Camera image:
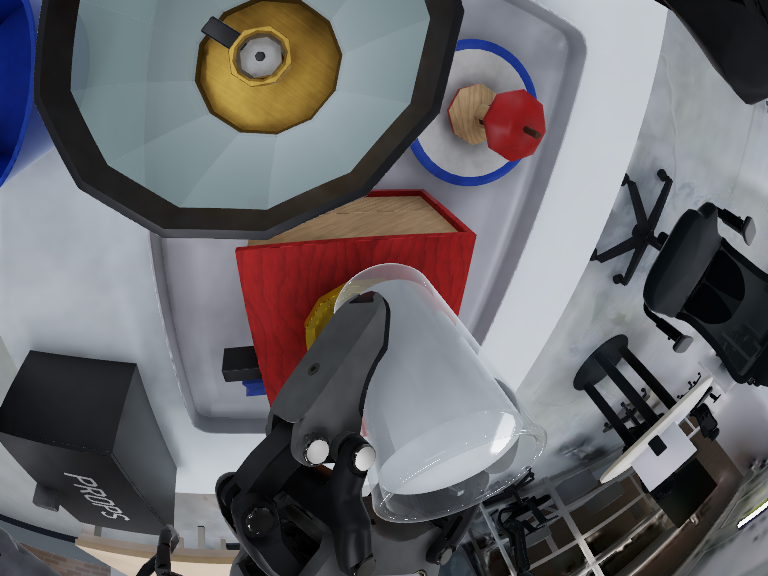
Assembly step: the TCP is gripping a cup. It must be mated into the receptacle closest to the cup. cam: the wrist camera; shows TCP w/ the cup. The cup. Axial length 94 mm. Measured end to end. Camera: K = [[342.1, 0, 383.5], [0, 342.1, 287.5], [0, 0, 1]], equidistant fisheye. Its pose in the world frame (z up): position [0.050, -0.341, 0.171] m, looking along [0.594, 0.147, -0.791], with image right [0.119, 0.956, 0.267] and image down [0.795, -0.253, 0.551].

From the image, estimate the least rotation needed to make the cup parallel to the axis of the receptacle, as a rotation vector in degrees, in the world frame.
[0, 1, 0]

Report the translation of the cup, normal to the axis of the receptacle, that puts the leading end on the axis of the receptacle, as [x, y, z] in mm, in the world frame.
[20.4, -11.0, 0.0]

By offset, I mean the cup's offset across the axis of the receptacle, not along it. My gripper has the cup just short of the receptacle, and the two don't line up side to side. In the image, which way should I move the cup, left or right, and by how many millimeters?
Left, 13.7 mm

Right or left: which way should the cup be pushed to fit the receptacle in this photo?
It should be pushed to the left.

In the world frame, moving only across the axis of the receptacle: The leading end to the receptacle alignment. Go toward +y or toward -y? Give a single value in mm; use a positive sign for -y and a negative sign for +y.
+11.0

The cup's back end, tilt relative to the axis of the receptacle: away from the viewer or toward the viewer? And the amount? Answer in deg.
toward, 1.3°

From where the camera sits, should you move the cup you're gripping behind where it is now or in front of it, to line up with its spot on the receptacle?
Behind

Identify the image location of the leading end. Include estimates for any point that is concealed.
[383, 305]

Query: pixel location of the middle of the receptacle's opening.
[365, 334]

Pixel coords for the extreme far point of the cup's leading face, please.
[395, 339]

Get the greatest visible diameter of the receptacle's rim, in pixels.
103 px

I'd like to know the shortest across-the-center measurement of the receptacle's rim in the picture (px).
75 px

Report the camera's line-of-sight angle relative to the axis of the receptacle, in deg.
43.7°

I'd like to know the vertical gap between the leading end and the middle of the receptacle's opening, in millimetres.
5.8 mm

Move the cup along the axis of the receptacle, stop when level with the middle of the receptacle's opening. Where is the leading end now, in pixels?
[380, 298]

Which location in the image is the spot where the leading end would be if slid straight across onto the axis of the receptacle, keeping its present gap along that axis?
[367, 341]
